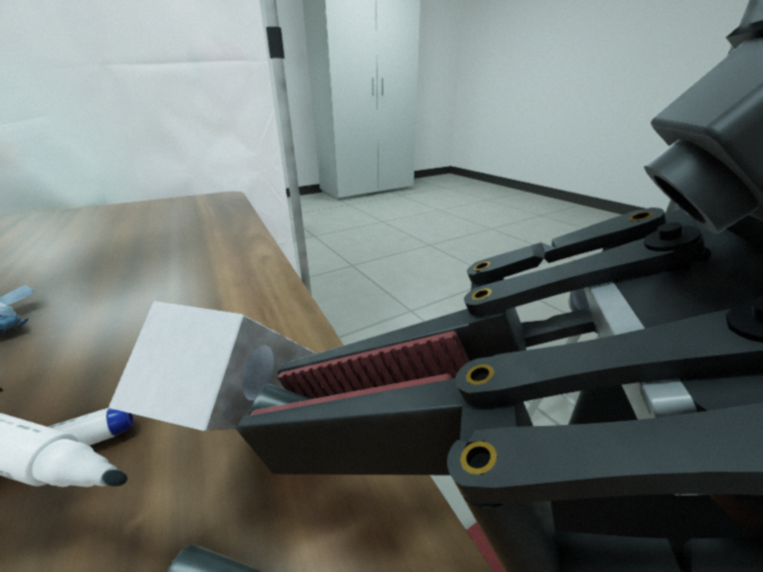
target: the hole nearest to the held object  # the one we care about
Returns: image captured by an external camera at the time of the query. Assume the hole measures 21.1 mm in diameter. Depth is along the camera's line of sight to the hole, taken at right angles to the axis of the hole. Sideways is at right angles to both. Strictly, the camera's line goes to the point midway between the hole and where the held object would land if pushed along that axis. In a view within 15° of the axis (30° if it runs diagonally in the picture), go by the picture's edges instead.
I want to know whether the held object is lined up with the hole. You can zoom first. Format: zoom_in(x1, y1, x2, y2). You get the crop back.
zoom_in(110, 300, 330, 520)
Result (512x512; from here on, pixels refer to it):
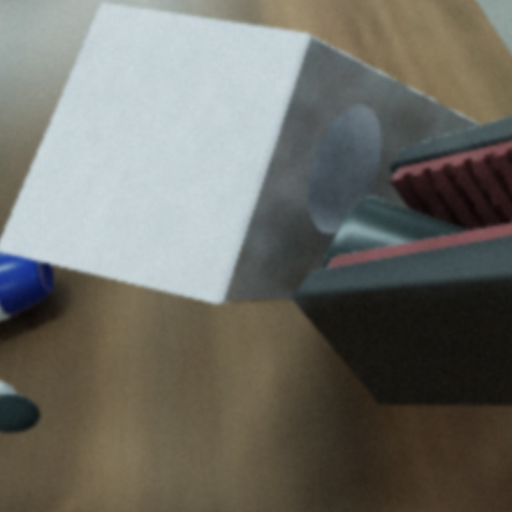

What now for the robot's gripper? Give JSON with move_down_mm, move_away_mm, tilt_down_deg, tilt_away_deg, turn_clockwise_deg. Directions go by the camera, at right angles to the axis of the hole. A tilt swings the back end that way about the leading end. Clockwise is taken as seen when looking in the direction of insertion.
{"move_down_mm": -11.9, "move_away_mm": 3.4, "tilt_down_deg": -6, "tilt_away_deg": -7, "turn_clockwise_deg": 0}
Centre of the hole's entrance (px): (347, 168)
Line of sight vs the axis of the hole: 61 deg
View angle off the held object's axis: 70 deg
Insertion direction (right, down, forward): [-0.97, -0.11, 0.22]
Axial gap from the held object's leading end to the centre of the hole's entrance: 6.3 mm
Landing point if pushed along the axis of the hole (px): (313, 240)
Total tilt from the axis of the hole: 9 deg
